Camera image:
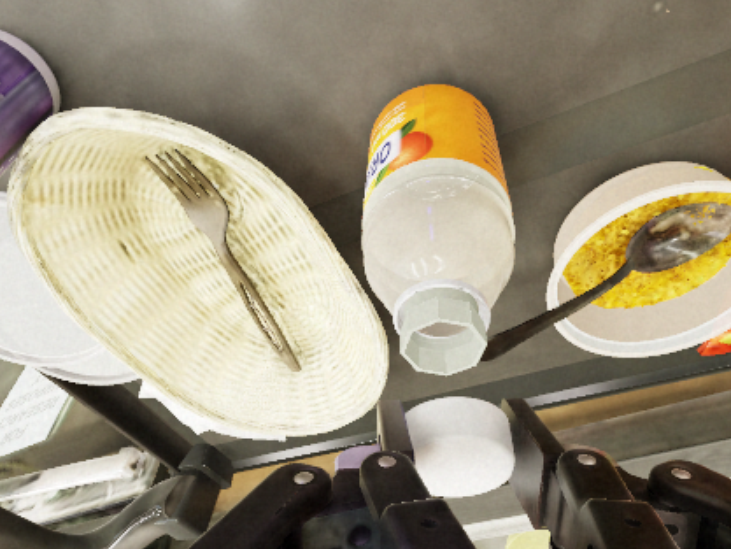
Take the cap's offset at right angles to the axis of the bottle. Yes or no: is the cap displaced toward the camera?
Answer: No

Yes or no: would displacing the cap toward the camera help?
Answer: Yes
